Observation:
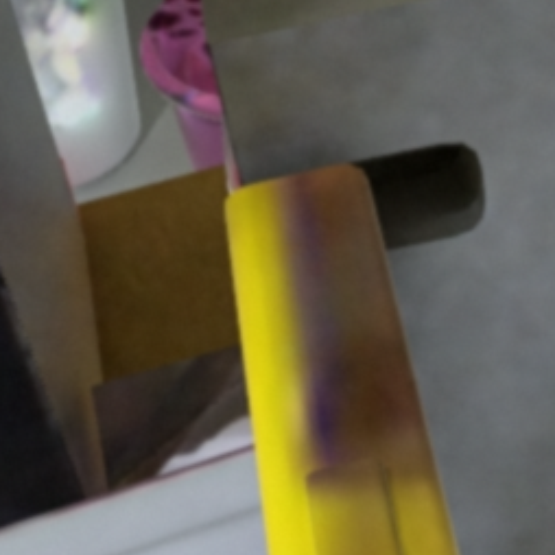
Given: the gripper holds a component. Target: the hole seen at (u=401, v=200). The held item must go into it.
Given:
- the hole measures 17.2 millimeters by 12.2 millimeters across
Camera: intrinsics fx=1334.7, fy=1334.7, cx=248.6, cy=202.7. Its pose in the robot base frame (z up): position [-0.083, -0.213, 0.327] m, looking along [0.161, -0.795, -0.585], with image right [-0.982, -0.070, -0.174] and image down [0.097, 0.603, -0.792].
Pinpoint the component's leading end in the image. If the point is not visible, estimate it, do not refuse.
x=296, y=193
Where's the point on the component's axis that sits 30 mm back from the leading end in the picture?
x=344, y=449
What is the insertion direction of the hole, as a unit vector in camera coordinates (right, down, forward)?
[-0.08, -0.58, 0.81]
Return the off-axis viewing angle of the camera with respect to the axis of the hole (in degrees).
37°
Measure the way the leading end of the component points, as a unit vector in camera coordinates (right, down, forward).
[-0.10, -0.69, 0.72]
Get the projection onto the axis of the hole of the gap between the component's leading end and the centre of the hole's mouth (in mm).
6.7 mm
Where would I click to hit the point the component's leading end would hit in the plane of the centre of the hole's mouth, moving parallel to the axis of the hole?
x=289, y=155
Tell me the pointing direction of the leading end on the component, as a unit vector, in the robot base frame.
[0.15, -0.98, 0.14]
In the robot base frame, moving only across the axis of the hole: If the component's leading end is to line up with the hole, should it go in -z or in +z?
-z
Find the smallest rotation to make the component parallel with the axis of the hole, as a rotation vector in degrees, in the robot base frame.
[8, 1, 0]
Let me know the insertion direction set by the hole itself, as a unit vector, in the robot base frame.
[0.15, -0.99, 0.00]
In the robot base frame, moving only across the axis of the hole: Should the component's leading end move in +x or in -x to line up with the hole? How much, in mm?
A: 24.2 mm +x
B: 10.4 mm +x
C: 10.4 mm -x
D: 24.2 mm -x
C
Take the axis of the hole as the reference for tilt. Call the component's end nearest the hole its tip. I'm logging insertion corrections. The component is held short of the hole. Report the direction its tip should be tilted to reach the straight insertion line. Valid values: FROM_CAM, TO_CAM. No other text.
FROM_CAM
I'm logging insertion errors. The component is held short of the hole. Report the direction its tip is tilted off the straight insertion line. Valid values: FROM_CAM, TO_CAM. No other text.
TO_CAM
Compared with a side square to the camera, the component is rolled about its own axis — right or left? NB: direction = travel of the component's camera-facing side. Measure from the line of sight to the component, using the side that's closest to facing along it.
Left
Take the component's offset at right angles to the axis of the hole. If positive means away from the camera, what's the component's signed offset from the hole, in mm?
-8.9 mm
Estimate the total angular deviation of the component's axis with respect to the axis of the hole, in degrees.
8°
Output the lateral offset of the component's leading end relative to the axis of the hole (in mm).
13.4 mm
